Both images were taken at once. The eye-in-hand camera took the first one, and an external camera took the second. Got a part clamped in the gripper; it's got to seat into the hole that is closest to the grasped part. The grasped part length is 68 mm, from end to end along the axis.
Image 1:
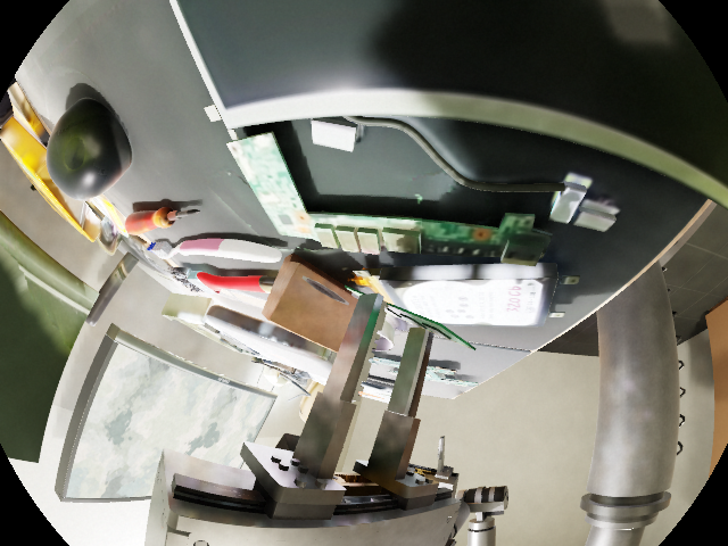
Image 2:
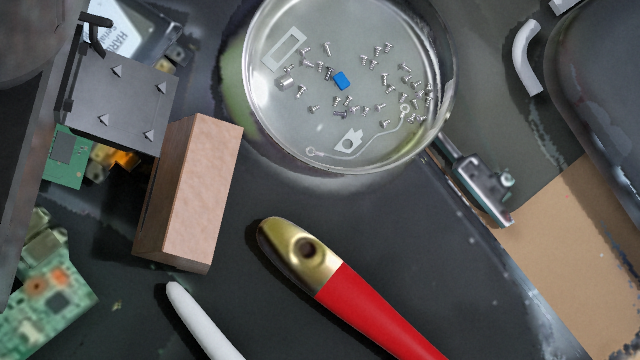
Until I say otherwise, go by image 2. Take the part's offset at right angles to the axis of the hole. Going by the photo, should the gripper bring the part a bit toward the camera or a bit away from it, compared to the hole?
A bit toward the camera, 6.2 mm.
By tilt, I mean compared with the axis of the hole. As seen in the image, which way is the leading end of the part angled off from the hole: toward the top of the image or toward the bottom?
bottom
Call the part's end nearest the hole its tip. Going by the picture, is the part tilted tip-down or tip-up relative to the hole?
tip-down
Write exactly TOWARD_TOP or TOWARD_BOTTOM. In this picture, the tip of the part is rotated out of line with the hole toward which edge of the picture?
TOWARD_BOTTOM
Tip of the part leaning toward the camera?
No
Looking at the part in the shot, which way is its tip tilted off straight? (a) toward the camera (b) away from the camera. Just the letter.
b
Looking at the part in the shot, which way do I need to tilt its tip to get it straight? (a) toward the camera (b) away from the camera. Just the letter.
a
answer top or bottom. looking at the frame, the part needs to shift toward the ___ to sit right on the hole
bottom
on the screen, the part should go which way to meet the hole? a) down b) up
a
